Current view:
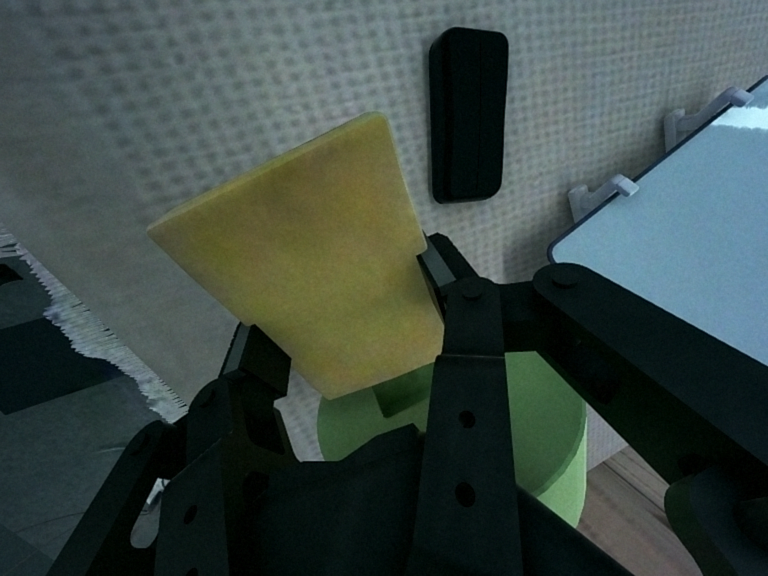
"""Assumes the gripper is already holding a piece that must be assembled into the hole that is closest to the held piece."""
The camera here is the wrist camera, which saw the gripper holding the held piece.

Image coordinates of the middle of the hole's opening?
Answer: [431, 372]
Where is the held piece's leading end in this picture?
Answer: [388, 356]
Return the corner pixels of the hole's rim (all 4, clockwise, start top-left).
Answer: [369, 383], [466, 336], [499, 360], [384, 420]
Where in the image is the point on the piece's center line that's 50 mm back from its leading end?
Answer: [345, 288]
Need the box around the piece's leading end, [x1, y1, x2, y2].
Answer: [328, 314, 461, 404]
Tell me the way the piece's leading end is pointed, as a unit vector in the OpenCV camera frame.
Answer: [0.36, 0.72, 0.59]
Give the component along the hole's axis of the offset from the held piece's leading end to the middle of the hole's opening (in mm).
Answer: 24.1 mm
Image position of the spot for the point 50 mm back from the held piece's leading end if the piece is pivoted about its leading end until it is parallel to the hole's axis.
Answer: [357, 270]
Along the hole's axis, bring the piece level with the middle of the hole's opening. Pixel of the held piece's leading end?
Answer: [400, 390]
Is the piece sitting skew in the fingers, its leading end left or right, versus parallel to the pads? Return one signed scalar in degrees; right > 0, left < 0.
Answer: 0
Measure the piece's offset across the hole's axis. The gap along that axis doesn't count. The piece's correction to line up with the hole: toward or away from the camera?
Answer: Away
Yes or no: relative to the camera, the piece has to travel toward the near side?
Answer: No
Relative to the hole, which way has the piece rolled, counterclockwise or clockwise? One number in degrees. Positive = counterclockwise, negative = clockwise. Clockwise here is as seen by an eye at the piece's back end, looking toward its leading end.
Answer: -15
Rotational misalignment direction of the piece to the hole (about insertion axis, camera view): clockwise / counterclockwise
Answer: clockwise
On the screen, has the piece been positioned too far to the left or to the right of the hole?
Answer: It has been positioned too far to the left.
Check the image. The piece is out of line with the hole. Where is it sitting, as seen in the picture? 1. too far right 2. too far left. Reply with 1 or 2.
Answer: 2
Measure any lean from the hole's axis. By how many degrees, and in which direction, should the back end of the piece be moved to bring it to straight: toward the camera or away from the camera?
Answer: 16°, away from the camera
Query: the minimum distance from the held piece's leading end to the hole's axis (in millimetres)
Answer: 21.1 mm
